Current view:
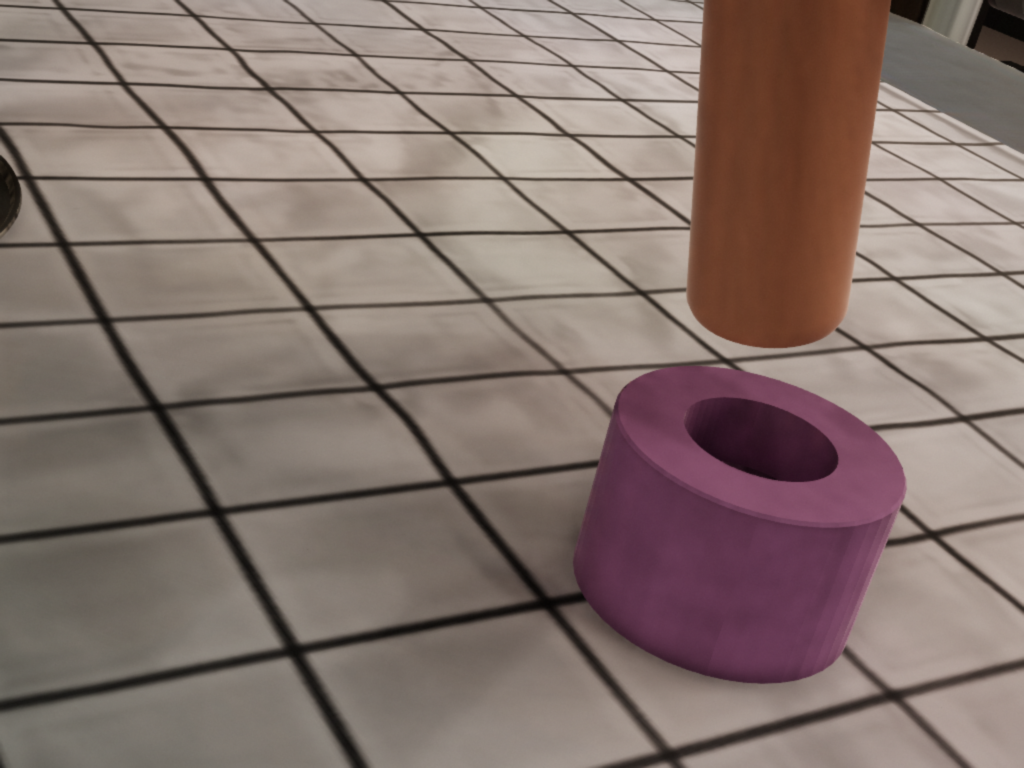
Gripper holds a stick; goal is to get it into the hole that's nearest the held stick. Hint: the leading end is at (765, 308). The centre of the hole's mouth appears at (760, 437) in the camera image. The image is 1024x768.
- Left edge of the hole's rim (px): (684, 413)
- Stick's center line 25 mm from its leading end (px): (780, 170)
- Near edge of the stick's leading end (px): (753, 351)
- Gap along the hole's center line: 25.9 mm
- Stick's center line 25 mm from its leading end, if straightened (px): (811, 164)
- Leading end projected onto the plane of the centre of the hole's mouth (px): (722, 442)

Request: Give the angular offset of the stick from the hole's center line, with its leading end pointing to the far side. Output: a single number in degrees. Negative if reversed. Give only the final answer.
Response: 12

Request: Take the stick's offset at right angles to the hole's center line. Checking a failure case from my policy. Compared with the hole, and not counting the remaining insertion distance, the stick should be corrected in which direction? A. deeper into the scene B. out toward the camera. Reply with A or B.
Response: A

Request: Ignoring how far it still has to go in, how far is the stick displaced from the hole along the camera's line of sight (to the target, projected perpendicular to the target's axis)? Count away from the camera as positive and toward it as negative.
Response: -6.2 mm
